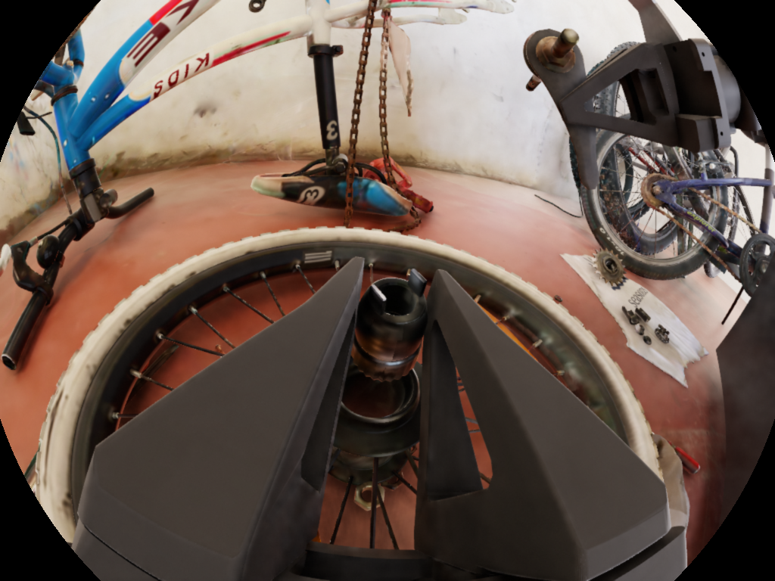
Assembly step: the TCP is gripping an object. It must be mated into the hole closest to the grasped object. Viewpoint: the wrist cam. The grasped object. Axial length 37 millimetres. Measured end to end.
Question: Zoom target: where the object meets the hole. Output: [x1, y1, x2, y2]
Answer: [250, 210, 520, 480]
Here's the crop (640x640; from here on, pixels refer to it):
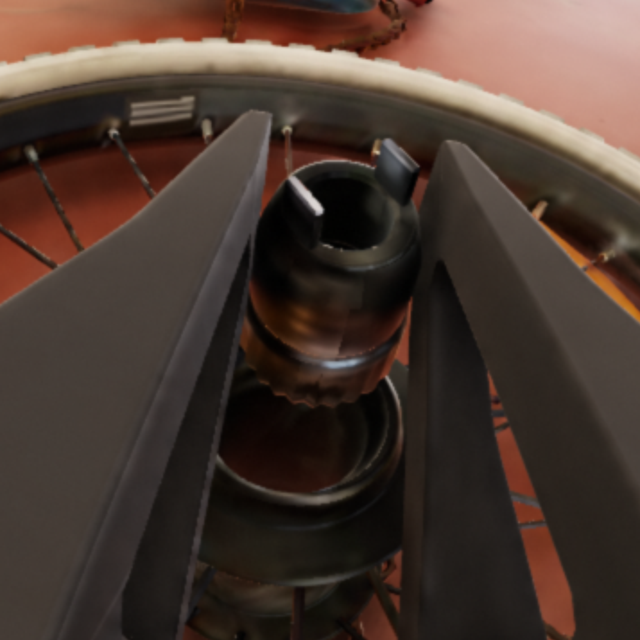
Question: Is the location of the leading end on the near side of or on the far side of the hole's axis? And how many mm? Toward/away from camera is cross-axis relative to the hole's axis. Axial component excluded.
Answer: 0.0 mm
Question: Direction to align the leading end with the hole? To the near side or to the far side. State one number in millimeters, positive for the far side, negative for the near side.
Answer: 0.0
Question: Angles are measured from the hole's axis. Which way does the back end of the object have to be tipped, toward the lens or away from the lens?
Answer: Away from the lens
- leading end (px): (316, 344)
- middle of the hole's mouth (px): (293, 404)
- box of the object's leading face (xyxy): [241, 284, 389, 411]
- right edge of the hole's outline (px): (391, 423)
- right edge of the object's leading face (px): (389, 358)
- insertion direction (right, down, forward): [-0.15, 0.80, 0.59]
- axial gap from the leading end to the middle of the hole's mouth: 16.7 mm
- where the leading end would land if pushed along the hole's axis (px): (302, 406)
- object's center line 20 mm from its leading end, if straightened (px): (337, 246)
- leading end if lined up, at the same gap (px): (305, 342)
